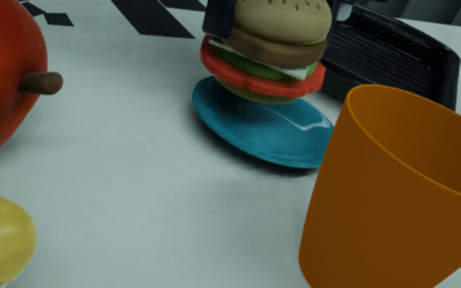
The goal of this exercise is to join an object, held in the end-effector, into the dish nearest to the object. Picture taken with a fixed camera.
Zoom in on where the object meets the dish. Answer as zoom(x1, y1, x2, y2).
zoom(120, 10, 380, 270)
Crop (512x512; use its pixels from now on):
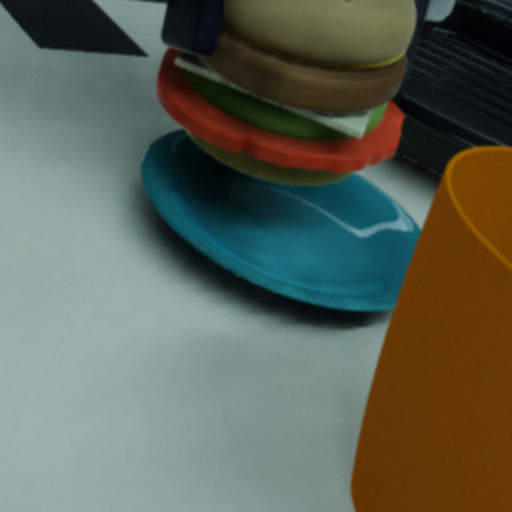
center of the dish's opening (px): [292, 208]
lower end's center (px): [268, 139]
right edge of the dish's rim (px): [425, 265]
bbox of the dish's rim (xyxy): [157, 133, 422, 297]
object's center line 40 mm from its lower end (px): [302, 24]
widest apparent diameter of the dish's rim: 285 px
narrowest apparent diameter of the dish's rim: 128 px
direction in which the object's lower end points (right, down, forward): [-0.23, 0.80, 0.56]
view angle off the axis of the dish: 64°
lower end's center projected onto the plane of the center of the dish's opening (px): [257, 167]

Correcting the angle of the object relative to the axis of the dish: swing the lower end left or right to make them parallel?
left

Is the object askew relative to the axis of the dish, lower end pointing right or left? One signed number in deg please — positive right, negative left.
+5

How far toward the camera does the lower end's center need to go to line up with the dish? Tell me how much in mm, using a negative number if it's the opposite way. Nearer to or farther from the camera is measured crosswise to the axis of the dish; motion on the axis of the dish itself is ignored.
+17

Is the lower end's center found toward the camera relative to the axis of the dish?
no

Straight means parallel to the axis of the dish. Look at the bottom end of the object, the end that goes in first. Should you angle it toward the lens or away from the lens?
toward

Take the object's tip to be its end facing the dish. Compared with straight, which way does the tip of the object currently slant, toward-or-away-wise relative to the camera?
Away from the camera
